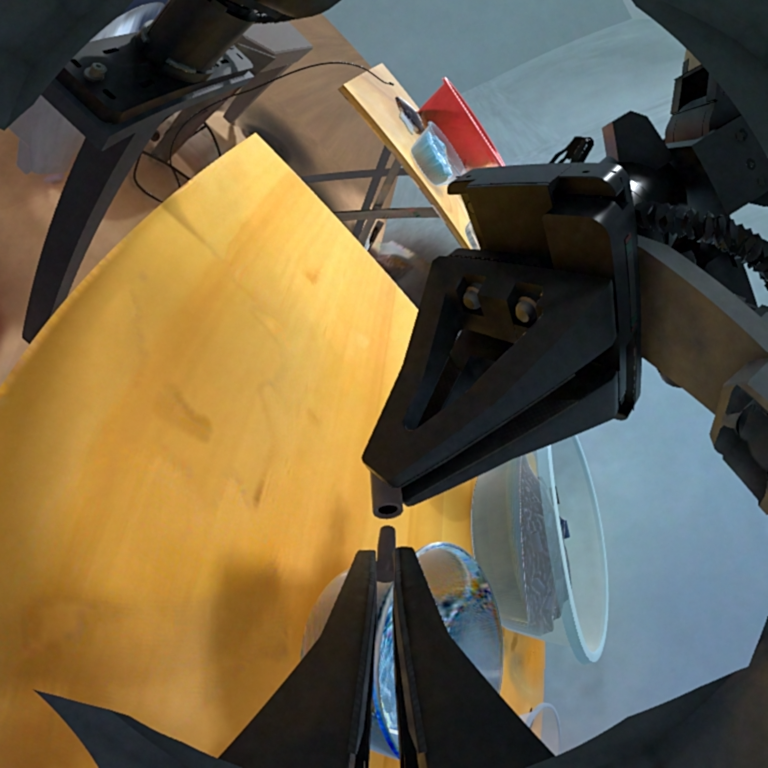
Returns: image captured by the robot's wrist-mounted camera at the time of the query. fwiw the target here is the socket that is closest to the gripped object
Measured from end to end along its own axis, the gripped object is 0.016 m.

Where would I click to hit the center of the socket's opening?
[388, 511]
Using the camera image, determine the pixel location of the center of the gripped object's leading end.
[387, 530]
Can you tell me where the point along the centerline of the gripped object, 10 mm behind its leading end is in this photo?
[385, 558]
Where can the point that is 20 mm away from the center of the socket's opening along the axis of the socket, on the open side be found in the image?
[393, 577]
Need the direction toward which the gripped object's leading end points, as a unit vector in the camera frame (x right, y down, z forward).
[0.06, -0.49, 0.87]
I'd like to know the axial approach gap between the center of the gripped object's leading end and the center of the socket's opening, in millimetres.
1.8
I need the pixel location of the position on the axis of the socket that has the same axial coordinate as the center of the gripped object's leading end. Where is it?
[388, 516]
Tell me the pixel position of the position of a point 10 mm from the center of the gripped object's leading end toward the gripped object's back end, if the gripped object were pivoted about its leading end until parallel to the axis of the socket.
[389, 561]
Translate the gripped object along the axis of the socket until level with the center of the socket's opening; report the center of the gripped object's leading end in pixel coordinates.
[387, 524]
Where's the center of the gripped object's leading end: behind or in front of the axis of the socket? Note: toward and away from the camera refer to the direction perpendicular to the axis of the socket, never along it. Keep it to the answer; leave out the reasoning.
Behind
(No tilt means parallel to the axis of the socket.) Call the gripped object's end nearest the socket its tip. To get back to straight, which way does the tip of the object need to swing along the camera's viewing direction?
Toward the camera
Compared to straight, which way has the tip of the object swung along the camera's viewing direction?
Away from the camera
